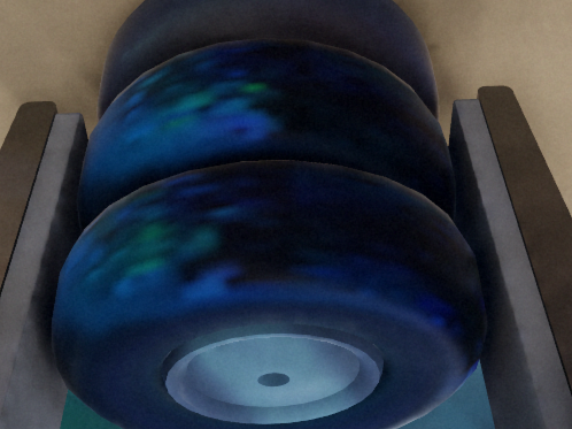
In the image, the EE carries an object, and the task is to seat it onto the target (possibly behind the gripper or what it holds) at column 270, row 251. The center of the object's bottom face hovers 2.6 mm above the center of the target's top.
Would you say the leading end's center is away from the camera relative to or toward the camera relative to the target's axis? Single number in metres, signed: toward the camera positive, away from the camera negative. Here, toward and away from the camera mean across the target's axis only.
0.0015
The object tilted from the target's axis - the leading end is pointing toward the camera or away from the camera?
Toward
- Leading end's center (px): (272, 262)
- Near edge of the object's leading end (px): (270, 147)
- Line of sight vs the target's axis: 55°
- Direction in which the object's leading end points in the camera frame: [-0.06, -0.75, 0.66]
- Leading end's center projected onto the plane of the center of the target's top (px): (272, 242)
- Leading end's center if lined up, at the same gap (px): (270, 270)
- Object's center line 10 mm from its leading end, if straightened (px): (274, 344)
